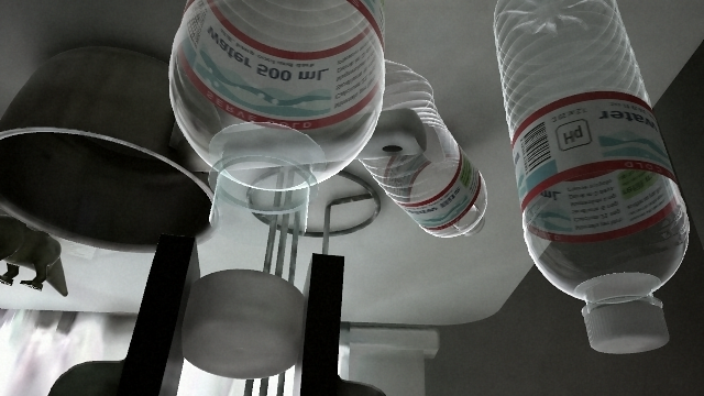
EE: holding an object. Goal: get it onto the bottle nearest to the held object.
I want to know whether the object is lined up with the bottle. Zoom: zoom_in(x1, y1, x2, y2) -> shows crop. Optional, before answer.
zoom_in(60, 46, 410, 396)
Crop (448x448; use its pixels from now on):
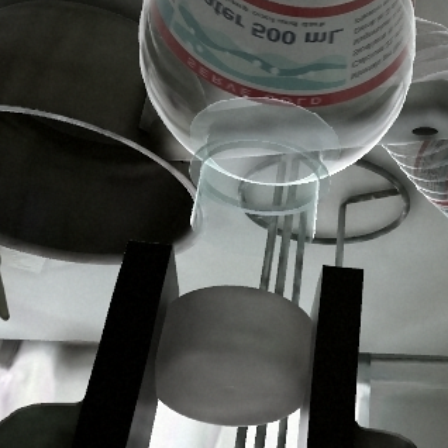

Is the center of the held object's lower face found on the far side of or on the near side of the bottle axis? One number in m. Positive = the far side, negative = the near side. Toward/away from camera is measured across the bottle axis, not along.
0.000

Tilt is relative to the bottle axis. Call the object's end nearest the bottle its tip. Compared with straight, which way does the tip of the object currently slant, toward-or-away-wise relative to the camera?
Away from the camera

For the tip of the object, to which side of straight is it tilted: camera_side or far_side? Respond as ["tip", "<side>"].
["tip", "far_side"]

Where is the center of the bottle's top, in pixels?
(260, 182)

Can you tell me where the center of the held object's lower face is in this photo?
(239, 334)

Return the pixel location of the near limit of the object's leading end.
(246, 286)

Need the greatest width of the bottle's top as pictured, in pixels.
140 px

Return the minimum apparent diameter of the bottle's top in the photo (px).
73 px

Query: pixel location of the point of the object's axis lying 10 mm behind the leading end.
(231, 384)

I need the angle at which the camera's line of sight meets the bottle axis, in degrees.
58°

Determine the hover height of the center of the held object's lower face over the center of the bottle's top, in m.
0.032 m

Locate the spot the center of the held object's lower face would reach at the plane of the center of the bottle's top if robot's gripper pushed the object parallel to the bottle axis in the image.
(260, 182)
